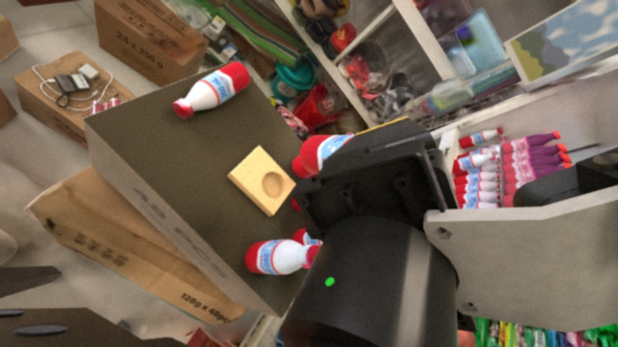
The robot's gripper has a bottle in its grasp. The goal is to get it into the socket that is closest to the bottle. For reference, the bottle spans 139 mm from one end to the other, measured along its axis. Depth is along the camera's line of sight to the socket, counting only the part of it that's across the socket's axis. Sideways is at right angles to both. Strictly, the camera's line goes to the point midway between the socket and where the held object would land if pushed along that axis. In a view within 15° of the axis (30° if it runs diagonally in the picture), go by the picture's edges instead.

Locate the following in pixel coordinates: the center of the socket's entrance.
[274, 184]

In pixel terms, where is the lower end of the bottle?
[315, 154]

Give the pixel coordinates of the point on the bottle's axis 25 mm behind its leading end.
[326, 155]

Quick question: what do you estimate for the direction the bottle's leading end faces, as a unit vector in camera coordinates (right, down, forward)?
[-0.45, -0.14, 0.88]

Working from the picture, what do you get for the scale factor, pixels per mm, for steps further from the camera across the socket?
0.5

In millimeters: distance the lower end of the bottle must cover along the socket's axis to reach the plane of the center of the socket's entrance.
Can't tell exactly from this far: about 108 to 151 mm. A closer look would settle it.

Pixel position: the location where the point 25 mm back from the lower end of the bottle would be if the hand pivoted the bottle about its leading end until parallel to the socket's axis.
[329, 146]

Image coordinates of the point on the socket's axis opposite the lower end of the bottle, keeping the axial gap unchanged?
[329, 157]

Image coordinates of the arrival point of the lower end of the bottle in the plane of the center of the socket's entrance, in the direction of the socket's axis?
[261, 183]

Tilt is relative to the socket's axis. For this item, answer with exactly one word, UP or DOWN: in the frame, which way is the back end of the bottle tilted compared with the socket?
DOWN

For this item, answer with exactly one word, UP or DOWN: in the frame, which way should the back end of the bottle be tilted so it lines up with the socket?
UP

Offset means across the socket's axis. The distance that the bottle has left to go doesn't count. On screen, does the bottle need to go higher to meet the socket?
No

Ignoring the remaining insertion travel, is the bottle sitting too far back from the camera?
No.

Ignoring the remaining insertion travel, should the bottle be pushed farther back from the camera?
Yes.

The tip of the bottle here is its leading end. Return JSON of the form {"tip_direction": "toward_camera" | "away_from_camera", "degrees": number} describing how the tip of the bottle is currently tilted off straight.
{"tip_direction": "away_from_camera", "degrees": 21}
